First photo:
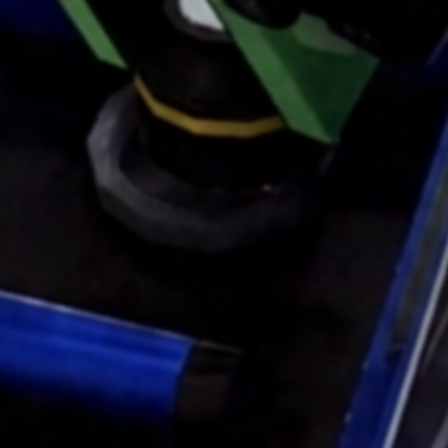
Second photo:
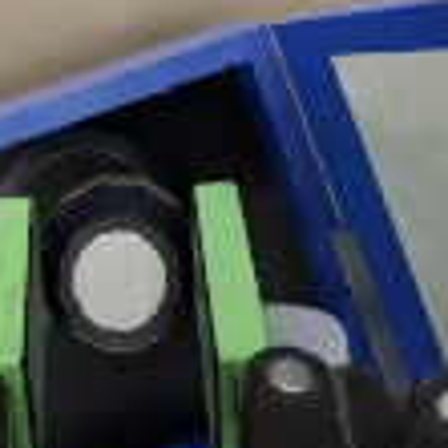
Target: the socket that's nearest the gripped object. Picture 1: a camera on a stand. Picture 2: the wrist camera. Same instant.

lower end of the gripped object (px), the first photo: [236, 134]
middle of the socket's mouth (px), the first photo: [212, 135]
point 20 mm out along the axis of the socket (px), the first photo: [199, 38]
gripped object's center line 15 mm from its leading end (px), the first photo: [233, 54]
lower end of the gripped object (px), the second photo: [119, 250]
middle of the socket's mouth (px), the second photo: [85, 230]
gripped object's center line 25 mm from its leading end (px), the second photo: [119, 281]
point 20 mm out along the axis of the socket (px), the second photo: [80, 262]
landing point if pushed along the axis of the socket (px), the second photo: [119, 242]
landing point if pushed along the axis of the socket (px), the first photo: [239, 160]
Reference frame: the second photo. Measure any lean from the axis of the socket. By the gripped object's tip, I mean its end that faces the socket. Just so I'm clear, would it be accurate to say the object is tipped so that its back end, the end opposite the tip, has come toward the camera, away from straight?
Yes
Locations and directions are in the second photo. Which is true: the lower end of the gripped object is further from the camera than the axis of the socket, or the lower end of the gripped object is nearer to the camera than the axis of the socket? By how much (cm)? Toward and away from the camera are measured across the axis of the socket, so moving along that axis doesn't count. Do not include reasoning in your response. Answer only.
further, 0.16 cm
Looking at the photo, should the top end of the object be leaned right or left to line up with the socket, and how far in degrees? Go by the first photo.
Left, 4°
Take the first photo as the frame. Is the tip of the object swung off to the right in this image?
No.
